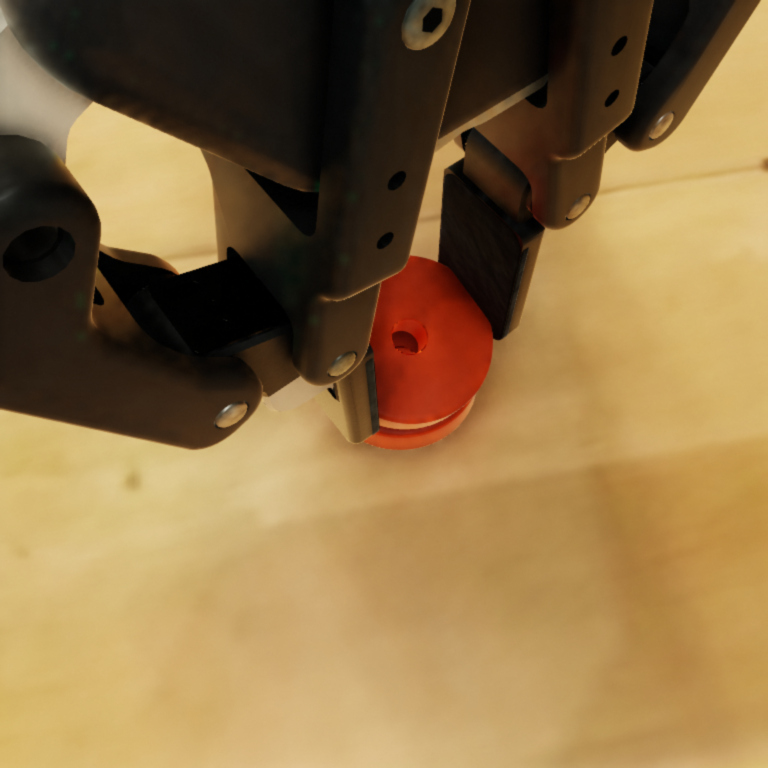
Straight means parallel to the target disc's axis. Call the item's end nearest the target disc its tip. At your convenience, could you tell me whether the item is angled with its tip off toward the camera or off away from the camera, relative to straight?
Away
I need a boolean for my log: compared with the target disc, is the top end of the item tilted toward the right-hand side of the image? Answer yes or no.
yes
